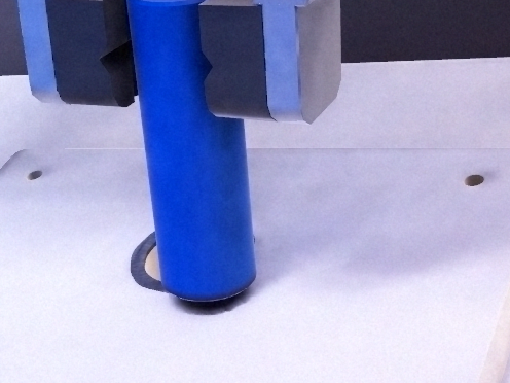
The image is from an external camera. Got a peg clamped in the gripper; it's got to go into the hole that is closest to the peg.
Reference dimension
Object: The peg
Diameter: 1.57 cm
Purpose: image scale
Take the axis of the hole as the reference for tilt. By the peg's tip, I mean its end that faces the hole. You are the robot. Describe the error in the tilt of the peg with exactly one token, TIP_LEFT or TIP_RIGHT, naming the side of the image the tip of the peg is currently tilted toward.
TIP_LEFT
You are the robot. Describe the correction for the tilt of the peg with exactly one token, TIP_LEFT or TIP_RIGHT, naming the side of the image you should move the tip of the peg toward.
TIP_RIGHT
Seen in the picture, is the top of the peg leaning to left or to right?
right
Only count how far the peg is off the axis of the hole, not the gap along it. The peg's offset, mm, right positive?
1.5 mm
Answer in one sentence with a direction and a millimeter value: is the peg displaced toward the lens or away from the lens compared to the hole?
It is displaced 11.7 mm toward the lens.
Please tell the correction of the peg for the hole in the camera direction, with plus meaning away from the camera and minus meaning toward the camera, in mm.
+11.7 mm
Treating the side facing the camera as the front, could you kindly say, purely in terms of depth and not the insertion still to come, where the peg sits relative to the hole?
In front of it
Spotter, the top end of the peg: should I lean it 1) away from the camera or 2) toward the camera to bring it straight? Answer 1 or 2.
2
